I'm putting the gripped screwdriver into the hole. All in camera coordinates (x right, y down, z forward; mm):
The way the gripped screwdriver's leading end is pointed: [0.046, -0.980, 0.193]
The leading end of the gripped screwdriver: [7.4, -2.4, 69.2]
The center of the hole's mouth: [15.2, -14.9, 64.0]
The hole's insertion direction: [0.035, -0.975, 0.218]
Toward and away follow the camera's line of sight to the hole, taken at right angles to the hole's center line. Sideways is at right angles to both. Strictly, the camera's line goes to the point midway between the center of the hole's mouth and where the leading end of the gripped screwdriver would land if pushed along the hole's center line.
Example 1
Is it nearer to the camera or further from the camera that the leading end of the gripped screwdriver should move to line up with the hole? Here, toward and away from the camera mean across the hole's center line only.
Nearer

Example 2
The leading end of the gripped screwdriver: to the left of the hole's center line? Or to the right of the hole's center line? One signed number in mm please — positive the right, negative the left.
-8.7

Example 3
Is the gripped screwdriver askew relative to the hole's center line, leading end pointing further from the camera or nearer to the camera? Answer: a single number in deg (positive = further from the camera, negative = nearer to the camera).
-1

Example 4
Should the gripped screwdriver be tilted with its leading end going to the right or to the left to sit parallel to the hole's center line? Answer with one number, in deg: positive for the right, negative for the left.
-1
